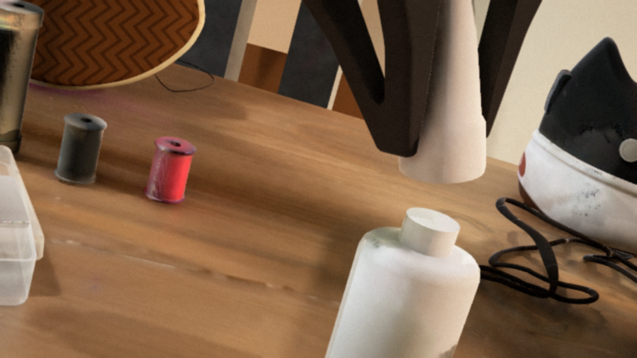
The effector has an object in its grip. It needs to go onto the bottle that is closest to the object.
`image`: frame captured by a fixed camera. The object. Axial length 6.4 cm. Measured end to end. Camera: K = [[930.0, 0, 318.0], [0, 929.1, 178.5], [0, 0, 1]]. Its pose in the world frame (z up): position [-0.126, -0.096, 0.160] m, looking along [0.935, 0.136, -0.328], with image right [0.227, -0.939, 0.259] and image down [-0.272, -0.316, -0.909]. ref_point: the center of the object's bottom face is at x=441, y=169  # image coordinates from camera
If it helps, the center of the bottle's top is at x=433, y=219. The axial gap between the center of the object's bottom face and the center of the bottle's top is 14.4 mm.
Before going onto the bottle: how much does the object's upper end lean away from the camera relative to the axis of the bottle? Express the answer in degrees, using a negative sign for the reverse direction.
-4
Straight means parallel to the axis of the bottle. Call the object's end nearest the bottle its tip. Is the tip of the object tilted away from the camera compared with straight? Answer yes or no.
yes
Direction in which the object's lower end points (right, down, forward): [0.00, 0.94, 0.34]
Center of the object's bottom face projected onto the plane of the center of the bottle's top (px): x=426, y=215
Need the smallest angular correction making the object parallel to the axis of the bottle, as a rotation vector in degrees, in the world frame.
[15, 4, 0]
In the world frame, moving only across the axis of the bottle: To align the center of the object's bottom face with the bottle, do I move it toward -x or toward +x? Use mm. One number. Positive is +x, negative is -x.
-1.6
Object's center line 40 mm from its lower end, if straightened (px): x=487, y=31
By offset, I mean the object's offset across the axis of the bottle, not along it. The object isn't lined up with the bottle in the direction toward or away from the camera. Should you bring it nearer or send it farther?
Nearer
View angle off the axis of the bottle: 71 deg
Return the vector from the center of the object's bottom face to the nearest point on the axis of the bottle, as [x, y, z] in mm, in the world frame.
[-1.6, -2.2, 0.0]
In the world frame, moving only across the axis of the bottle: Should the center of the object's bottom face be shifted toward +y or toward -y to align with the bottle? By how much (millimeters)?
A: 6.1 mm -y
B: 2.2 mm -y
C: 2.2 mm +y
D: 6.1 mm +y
B
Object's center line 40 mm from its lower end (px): x=447, y=26
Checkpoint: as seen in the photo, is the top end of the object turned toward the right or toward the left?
left
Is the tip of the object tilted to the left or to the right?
The tip is tilted to the right.
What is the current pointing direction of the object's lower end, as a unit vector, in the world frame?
[0.06, -0.26, -0.96]
